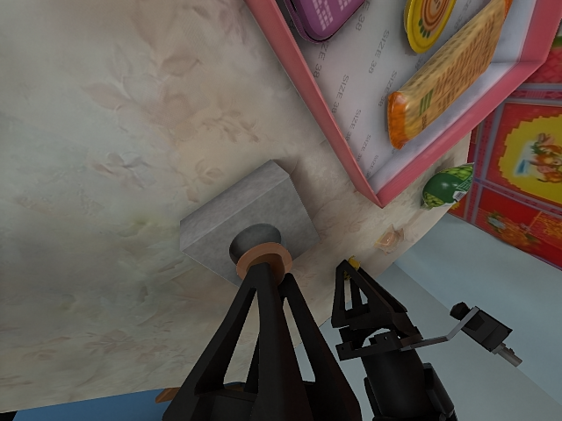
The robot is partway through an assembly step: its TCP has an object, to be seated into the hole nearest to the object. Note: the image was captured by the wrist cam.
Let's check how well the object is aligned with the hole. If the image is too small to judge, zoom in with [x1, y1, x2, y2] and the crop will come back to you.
[200, 190, 310, 300]
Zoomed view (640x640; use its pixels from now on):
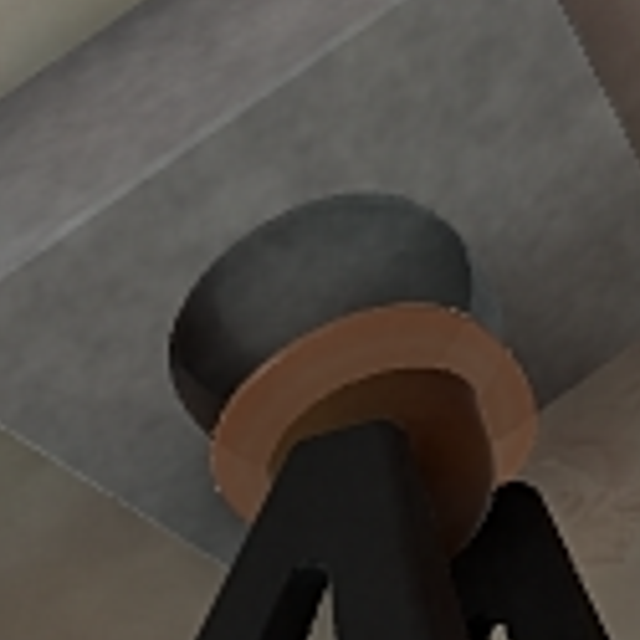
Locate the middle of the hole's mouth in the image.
[356, 346]
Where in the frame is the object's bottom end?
[390, 435]
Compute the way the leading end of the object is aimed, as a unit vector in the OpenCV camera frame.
[-0.37, -0.57, 0.73]
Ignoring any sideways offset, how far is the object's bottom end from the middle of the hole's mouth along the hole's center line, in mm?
7.6 mm
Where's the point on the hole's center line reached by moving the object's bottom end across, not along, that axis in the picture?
[377, 390]
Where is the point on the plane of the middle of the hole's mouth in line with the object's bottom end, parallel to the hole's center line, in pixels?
[370, 391]
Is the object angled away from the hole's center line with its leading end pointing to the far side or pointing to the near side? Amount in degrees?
2 deg to the near side
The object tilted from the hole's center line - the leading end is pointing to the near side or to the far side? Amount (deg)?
2 deg to the near side
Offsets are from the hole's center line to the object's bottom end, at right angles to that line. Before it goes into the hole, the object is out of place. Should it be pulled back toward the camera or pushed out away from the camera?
Pulled back
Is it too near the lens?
No
